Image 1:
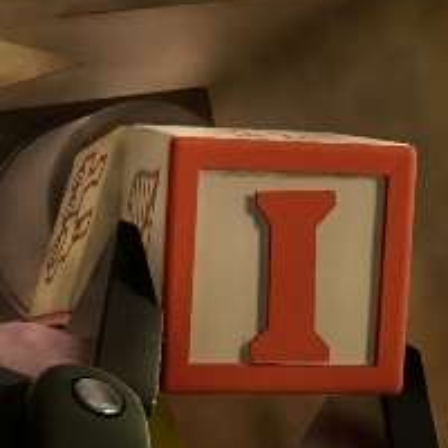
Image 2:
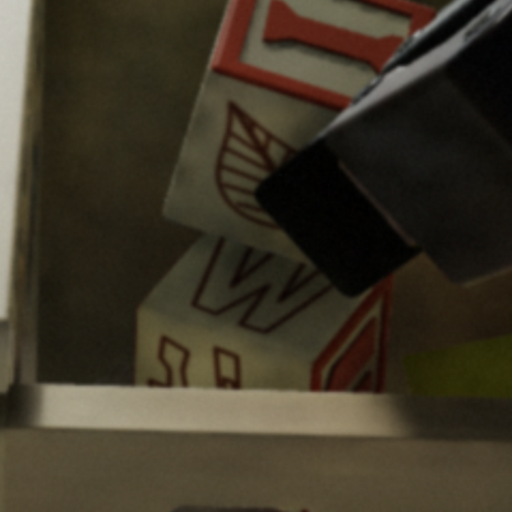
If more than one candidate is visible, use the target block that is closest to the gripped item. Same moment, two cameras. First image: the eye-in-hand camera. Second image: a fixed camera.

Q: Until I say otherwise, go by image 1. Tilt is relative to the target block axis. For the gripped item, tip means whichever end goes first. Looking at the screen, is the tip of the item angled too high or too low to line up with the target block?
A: Too high
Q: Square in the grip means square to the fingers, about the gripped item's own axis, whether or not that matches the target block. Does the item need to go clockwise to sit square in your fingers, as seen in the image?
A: Yes
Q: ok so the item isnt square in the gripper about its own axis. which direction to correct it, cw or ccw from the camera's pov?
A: cw
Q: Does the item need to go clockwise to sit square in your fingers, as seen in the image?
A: Yes
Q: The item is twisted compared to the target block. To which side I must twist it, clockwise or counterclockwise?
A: Clockwise
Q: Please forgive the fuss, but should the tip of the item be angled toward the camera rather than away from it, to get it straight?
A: Yes
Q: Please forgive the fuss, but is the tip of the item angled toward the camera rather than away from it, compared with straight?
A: No
